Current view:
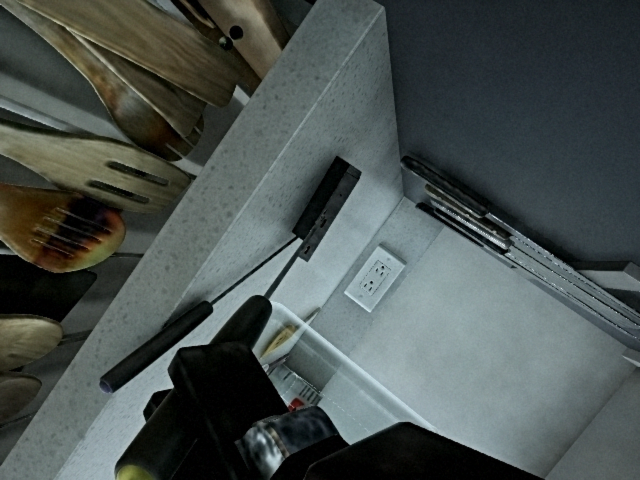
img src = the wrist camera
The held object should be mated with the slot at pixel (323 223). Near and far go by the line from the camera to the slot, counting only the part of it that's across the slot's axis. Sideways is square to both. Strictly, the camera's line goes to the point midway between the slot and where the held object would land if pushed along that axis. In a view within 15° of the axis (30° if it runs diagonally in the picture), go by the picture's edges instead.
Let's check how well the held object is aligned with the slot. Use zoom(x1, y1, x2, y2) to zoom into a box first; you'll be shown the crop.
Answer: zoom(290, 160, 390, 260)
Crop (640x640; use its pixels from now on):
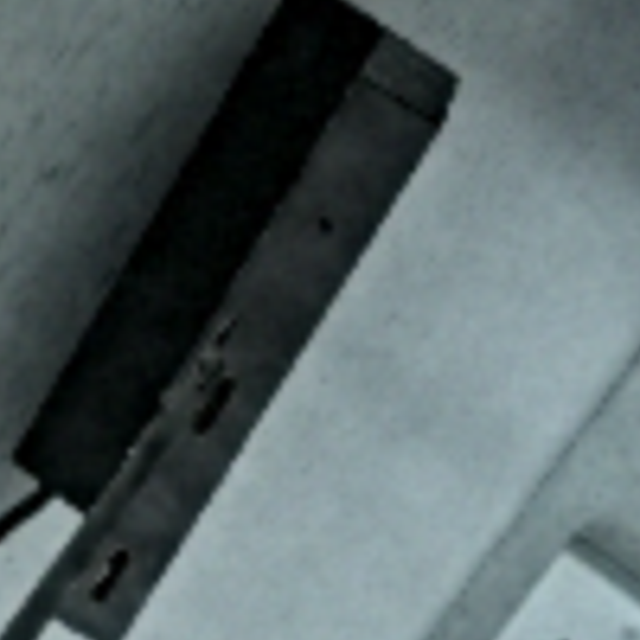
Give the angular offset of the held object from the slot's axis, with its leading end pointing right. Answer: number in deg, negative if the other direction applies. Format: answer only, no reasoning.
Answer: 2
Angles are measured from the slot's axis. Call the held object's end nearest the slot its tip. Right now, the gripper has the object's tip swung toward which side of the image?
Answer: Right
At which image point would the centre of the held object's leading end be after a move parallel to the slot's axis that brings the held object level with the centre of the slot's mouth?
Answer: [236, 325]
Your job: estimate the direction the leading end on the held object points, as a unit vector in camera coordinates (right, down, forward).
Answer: [0.18, -0.30, 0.94]
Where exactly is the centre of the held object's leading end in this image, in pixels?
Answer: [229, 339]
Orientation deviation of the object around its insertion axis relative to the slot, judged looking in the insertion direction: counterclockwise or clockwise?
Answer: counterclockwise
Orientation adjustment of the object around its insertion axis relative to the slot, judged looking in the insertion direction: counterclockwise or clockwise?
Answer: clockwise
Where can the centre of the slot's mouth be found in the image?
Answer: [214, 406]
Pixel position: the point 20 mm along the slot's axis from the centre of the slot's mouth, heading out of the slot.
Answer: [187, 456]
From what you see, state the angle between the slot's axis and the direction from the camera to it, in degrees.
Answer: 18°
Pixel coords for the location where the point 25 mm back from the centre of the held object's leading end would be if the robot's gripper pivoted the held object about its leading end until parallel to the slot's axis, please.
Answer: [195, 399]
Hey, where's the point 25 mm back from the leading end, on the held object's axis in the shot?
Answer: [188, 396]
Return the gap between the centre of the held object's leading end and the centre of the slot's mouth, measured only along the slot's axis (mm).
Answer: 6.5 mm
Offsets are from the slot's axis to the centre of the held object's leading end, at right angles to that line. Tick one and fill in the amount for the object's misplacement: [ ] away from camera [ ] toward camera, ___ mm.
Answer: Toward camera, 9.9 mm
